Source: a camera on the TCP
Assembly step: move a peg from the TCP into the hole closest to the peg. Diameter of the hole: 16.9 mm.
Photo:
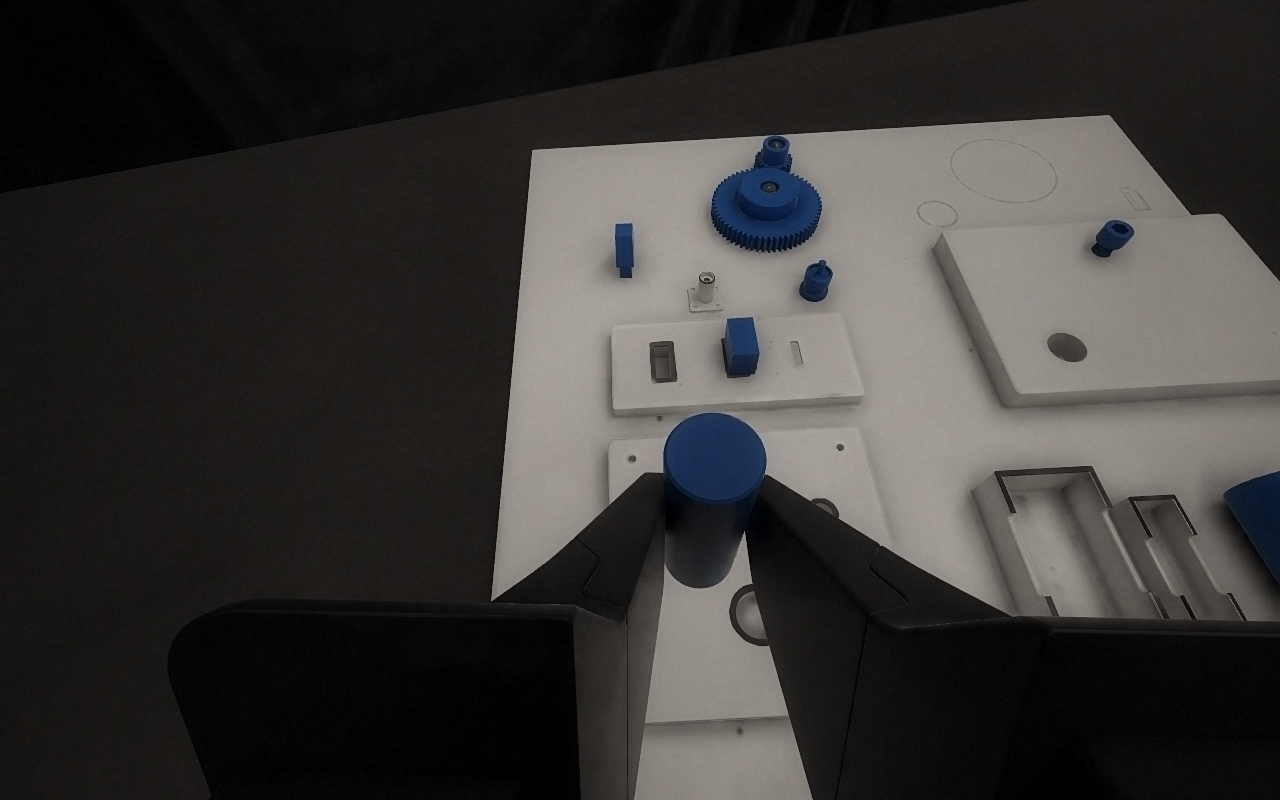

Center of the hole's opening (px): [759, 614]
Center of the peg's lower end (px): [698, 553]
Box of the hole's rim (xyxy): [735, 590, 782, 638]
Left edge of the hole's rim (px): [735, 614]
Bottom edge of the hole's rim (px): [761, 639]
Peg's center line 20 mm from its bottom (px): [703, 522]
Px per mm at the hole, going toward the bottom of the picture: 2.8
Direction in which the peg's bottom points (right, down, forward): [0.04, 0.54, 0.84]
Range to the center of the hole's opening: 23.0 cm
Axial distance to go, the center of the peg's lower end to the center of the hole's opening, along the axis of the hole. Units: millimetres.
Can't tell exactly when looking along the axis: roughly 84 to 108 mm. A side view would help.
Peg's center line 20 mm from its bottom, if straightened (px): [703, 523]
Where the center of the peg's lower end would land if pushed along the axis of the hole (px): [686, 627]
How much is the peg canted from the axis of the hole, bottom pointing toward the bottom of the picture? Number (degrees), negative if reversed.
1
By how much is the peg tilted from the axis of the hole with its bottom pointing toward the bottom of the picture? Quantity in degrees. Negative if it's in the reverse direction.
1
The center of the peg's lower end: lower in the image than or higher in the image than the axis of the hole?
Lower
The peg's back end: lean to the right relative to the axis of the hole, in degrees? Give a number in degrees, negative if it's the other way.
0
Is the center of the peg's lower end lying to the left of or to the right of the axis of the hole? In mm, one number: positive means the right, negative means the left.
-27.3
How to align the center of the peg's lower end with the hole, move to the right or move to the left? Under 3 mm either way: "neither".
Right
